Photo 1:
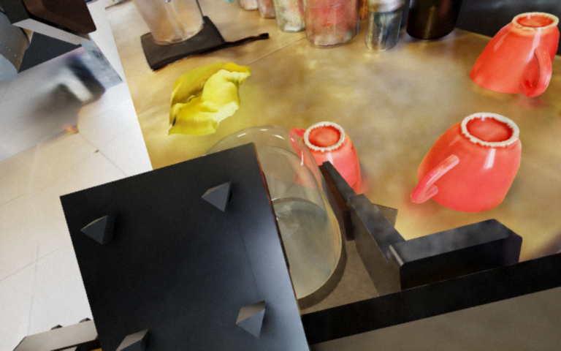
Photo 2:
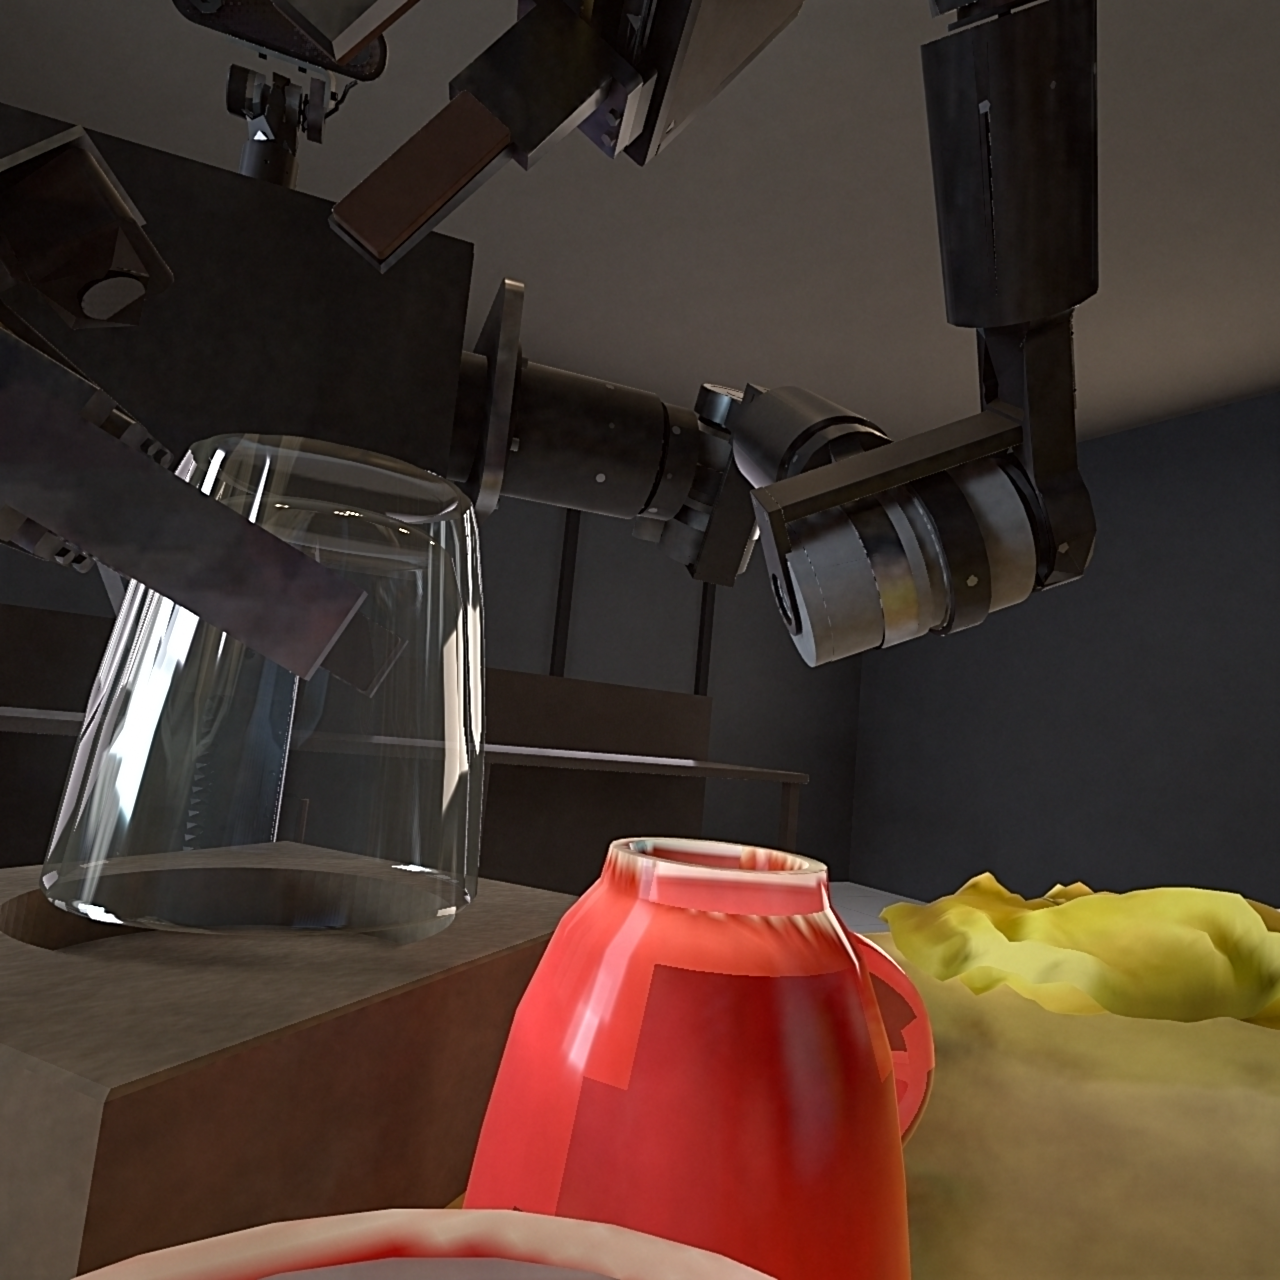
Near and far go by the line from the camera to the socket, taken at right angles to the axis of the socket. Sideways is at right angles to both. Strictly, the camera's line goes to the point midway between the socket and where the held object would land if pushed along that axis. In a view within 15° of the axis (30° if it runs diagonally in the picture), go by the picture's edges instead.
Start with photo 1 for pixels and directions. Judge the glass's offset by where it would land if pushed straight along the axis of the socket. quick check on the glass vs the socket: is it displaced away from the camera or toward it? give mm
away from the camera, 5 mm
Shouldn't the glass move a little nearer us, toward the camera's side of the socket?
Yes
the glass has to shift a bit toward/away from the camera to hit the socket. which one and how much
toward, 5 mm
